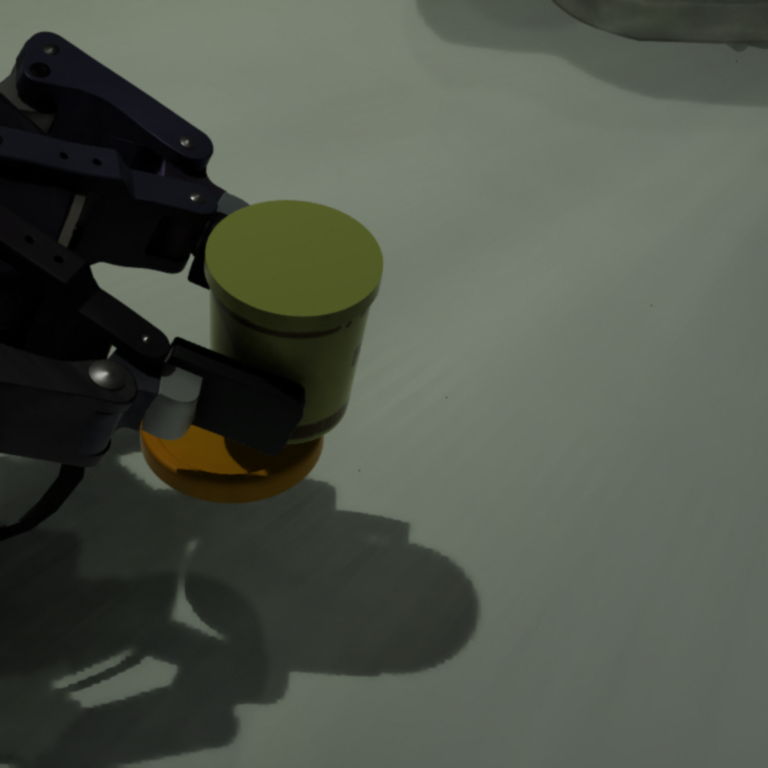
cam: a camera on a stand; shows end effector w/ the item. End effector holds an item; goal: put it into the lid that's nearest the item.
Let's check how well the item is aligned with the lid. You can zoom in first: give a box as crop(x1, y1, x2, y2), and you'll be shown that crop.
crop(80, 180, 480, 580)
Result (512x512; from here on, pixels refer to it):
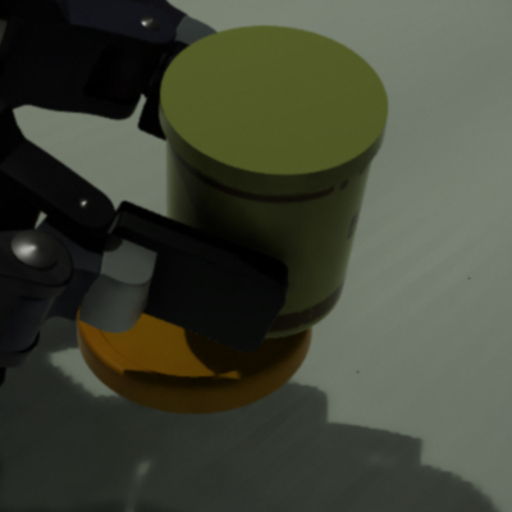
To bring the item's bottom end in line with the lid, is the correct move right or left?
left
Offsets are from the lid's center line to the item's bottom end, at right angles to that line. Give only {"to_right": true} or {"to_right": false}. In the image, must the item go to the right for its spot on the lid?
{"to_right": false}
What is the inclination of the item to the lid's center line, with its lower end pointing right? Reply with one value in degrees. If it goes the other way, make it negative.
-4
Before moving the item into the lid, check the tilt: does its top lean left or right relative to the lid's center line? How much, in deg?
4° right
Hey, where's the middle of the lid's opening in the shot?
(194, 304)
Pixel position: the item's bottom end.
(255, 280)
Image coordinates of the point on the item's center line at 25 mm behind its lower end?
(263, 192)
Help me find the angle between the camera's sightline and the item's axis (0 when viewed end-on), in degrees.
47
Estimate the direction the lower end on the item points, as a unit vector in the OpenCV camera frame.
[-0.10, 0.73, 0.68]
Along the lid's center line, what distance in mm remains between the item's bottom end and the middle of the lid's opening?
7 mm
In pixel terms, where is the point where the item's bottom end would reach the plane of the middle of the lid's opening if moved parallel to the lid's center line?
(255, 303)
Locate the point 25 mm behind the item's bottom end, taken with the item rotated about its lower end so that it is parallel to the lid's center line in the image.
(255, 193)
